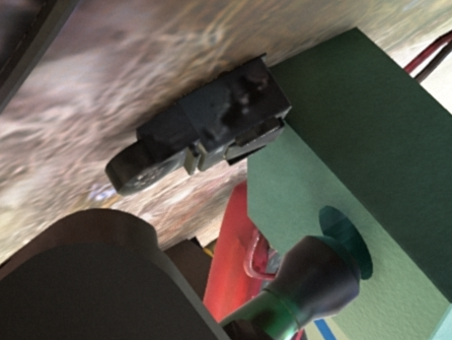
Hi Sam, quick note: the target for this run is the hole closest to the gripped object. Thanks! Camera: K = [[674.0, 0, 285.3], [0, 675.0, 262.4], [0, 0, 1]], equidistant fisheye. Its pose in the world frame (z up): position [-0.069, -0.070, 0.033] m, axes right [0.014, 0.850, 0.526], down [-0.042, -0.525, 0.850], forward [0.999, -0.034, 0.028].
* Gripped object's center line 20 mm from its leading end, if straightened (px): (272, 302)
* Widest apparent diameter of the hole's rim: 86 px
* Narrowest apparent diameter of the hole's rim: 34 px
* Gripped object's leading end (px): (340, 258)
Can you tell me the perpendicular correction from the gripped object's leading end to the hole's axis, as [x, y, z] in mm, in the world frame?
[0.4, -0.2, -2.4]
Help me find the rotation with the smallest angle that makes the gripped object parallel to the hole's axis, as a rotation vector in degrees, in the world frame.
[7, -2, 1]
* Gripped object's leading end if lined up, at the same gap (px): (334, 250)
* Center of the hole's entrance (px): (345, 243)
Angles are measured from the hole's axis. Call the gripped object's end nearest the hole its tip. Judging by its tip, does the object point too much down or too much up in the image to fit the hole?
up
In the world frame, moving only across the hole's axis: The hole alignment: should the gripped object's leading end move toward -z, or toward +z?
-z
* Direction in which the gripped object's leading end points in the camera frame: [0.73, -0.61, 0.31]
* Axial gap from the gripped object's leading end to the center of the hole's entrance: 3 mm
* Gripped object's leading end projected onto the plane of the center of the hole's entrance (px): (351, 251)
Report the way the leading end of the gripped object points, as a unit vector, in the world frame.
[0.35, 0.93, -0.13]
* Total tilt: 7°
